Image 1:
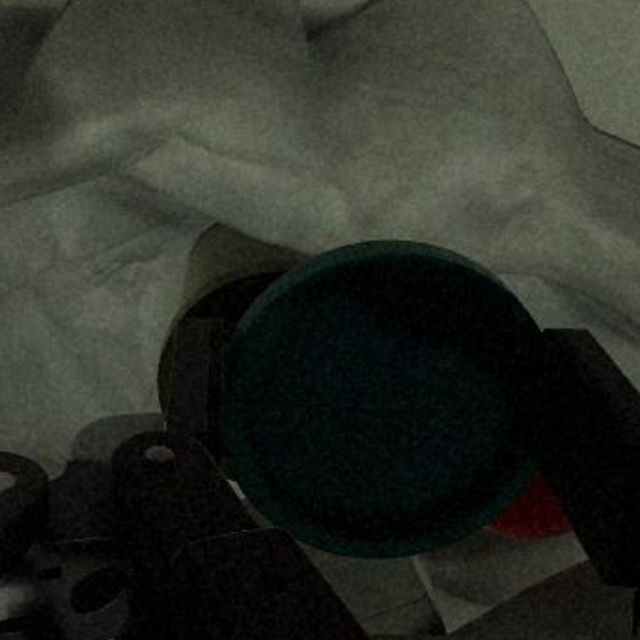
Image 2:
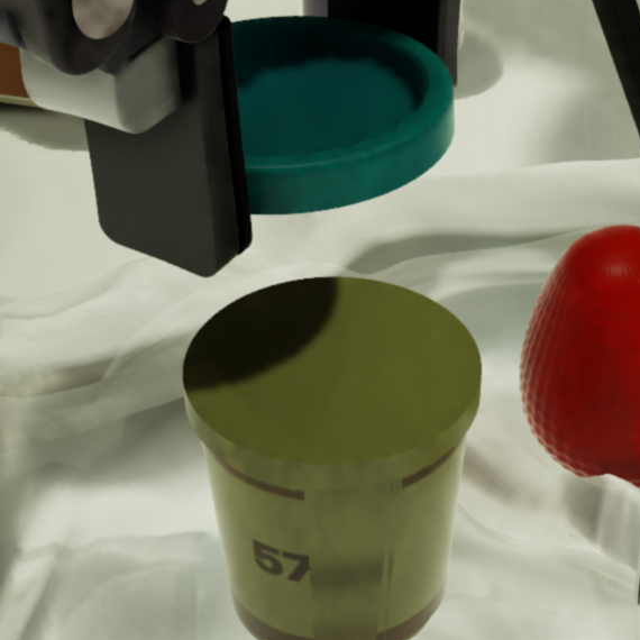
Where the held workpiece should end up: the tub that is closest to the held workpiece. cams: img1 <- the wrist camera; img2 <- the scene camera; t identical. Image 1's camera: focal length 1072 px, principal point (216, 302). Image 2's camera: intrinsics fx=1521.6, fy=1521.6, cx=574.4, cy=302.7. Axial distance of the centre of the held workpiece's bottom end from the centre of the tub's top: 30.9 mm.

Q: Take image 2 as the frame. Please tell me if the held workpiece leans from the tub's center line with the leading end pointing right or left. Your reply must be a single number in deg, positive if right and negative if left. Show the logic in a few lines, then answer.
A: Leading end at (290, 129)
10 mm back along its center line: (283, 70)
If it were straight, that would be at (287, 71)
The difference has a component of 3.9 px left
At about 6.79 px/mm, that's 3.9 / 6.79 = 0.6 mm
Its back end leans asin(0.6 / 10) = 3° that way, so its leading end points right
=> 3
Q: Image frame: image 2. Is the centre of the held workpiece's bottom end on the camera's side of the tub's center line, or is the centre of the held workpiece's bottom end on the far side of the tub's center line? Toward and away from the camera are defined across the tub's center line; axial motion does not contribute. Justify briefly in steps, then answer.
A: Image 2: leading end at (290, 129), tub at (334, 362)
Image 1: leading end at (380, 394), tub at (280, 385)
Let g be the gap along the axis, d the offset away from image 2's camera, and s the offset to the right in image 2
s ≈ -5.6 mm
In image 2 it looks 36.0 mm out along the axis: 0.78 g + 0.63 d + 0.01 s = 36.0
In image 1 it looks 15.0 mm across the axis (right is positive): 0.91 d + 0.42 s = 15.0
Solving: g = 30.8 mm, d = 19.1 mm
=> far side
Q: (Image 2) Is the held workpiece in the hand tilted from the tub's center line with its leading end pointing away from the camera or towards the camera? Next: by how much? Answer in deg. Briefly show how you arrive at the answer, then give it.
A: If it were straight, the held workpiece would be seen about 59° from end-on
It's seen about 62° from end-on
Its back end leans 62 - 59 = 3° away from the camera, so its leading end points towards the camera
=> 3 deg towards
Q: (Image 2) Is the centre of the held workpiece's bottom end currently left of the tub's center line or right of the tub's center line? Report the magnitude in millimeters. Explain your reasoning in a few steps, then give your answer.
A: Leading end at (290, 129), tub at (334, 362)
Gap along the axis ≈ 30.9 mm
Pushed straight on, it lands at (296, 290)
Its miss has a component of 35.4 px left
Scale that way ≈ 6.29 px/mm
Offset = 35.4 / 6.29 = 5.6 mm
=> 5.6 mm left
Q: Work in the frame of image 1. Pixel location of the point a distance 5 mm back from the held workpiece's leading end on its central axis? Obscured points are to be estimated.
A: (386, 409)
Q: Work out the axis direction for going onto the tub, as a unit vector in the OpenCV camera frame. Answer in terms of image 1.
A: [-0.02, -0.42, 0.91]
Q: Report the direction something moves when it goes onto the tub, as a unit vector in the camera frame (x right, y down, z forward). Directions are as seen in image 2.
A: [-0.08, 0.80, 0.60]
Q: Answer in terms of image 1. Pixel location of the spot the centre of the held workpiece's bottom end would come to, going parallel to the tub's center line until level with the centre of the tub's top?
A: (354, 310)
